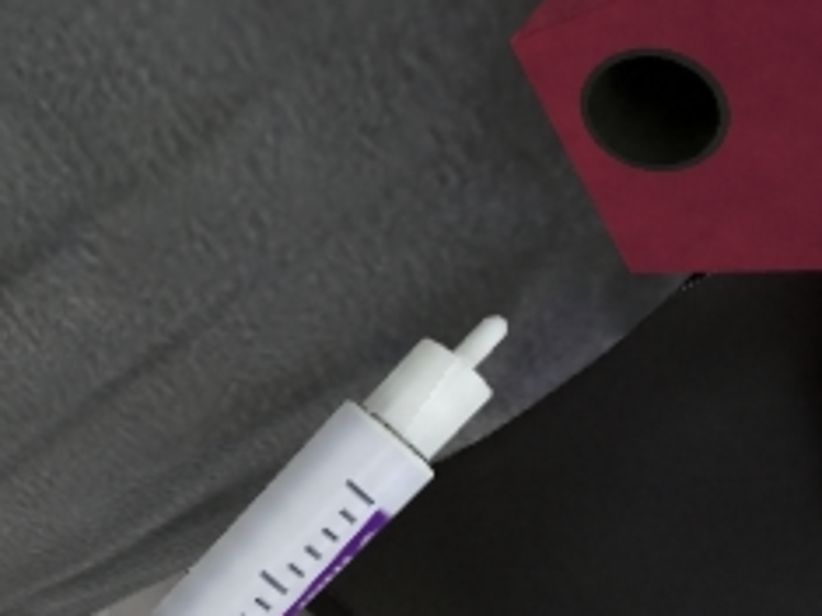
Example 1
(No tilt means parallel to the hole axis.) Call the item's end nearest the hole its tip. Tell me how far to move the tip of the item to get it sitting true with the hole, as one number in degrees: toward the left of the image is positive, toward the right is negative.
3.2°
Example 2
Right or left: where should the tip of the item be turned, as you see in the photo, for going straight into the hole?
left
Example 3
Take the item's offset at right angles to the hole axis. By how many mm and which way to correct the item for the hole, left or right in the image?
3 mm left
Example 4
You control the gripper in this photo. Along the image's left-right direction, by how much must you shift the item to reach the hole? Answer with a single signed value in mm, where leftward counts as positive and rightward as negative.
+3 mm
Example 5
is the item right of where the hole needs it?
yes
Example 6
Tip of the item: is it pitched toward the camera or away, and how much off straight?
Toward, 12.4°
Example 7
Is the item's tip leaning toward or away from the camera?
It's leaning toward the camera.
